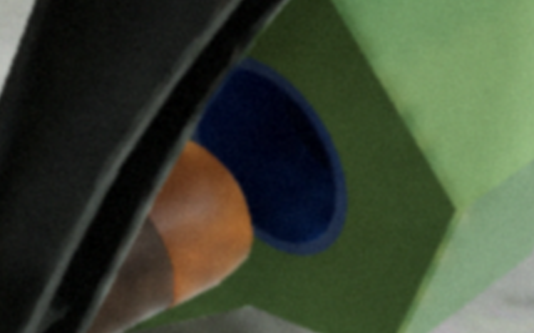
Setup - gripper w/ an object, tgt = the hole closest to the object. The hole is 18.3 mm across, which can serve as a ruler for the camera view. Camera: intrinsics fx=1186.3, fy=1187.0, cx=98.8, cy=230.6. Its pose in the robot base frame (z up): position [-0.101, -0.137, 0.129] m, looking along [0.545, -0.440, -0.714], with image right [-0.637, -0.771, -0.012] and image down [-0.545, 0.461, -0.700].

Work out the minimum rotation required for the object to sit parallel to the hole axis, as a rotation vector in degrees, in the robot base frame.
[-1, 0, 0]
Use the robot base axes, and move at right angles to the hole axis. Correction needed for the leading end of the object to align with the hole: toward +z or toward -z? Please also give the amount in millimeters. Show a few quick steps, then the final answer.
Move toward the bottom of the picture ≈ -0.7 mm, along [-0.81, 0.00, -0.59]
Move further from the camera ≈ 1.7 mm, along [0.59, 0.00, -0.81]
z: -0.7 × -0.59 + 1.7 × -0.81 = -1.0 mm
Answer: 1.0 mm -z
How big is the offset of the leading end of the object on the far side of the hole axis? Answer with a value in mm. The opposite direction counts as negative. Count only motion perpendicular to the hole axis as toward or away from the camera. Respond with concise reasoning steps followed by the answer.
Leading end at (216, 194), hole at (262, 157)
Gap along the axis ≈ 7.6 mm
Pushed straight in, it lands at (275, 158)
Its miss has a component of 10.8 px nearer to the camera
Scale that way ≈ 6.18 px/mm
Offset = 10.8 / 6.18 = 1.7 mm
Answer: -1.7
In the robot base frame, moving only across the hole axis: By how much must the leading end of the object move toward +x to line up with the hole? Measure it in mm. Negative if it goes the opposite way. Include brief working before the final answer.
Move toward the bottom of the picture ≈ -0.7 mm, along [-0.81, 0.00, -0.59]
Move further from the camera ≈ 1.7 mm, along [0.59, 0.00, -0.81]
x: -0.7 × -0.81 + 1.7 × 0.59 = 1.6 mm
Answer: 1.6
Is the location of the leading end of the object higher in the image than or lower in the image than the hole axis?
Lower
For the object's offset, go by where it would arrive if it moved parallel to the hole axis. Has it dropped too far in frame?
Yes
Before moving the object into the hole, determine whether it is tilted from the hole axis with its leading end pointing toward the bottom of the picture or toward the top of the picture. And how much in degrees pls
1° down
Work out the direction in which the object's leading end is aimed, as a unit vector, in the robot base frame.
[-0.01, -1.00, -0.01]
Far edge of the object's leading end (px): (187, 212)
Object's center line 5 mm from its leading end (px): (175, 219)
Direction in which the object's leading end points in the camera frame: [0.78, -0.45, 0.44]
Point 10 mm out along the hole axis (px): (184, 205)
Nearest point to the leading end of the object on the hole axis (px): (203, 193)
